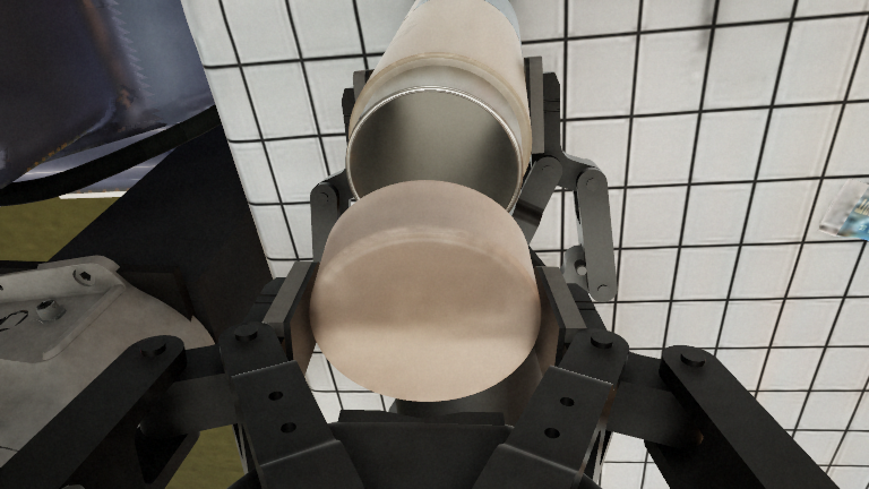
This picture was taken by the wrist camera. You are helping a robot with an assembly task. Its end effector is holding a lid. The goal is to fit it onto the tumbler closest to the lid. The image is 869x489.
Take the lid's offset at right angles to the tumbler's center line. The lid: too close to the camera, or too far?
Too far
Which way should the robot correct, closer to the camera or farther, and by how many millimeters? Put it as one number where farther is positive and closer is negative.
-23.4 mm
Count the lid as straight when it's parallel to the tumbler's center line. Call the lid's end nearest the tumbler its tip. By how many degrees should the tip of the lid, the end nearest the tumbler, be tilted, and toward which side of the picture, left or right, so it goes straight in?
5° to the right
